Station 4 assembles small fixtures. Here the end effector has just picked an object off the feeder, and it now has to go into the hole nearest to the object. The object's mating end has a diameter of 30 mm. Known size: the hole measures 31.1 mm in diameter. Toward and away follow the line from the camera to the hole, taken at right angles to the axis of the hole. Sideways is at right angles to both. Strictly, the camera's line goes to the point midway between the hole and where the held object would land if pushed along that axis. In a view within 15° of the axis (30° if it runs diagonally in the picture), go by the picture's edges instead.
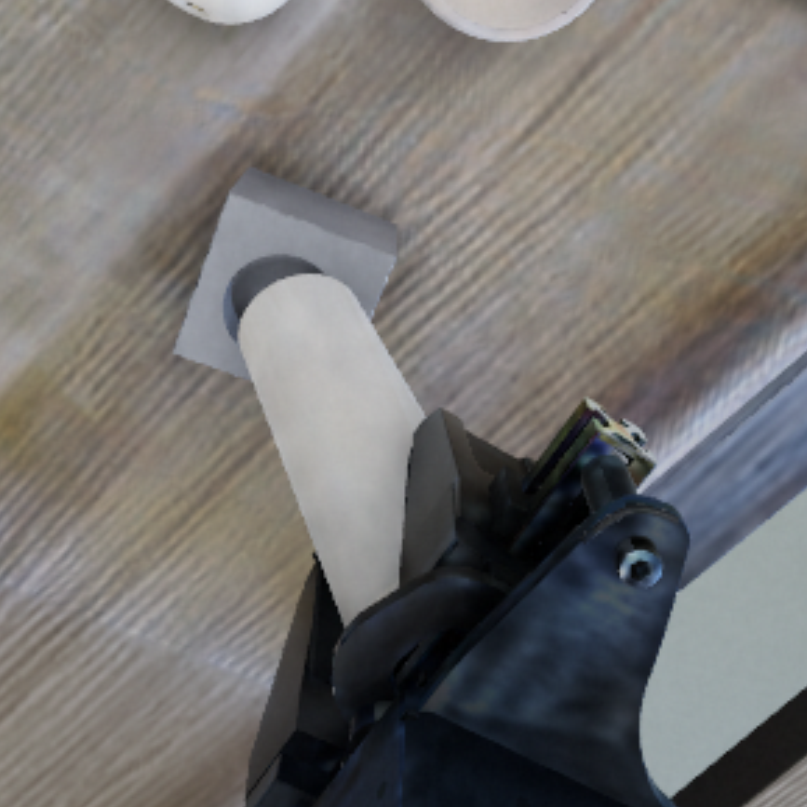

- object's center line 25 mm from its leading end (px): (329, 388)

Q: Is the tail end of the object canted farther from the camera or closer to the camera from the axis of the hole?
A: farther

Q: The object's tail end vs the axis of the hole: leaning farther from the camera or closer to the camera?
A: farther

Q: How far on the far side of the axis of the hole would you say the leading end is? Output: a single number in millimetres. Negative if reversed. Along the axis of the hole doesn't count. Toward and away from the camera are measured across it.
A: -6
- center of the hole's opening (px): (282, 311)
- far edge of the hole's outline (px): (265, 362)
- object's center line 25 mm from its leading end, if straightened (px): (288, 368)

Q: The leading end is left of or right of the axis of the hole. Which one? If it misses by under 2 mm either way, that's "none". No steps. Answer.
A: right

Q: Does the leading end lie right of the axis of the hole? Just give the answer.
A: yes
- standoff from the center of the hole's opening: 23 mm
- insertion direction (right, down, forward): [-0.04, -0.32, 0.95]
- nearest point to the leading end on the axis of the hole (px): (270, 342)
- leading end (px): (300, 327)
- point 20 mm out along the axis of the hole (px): (271, 338)
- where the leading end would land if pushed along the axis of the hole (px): (309, 297)

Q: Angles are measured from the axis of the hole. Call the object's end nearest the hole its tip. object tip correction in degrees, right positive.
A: 23.4

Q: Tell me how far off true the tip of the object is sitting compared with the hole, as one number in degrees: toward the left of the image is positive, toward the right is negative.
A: 23.4°
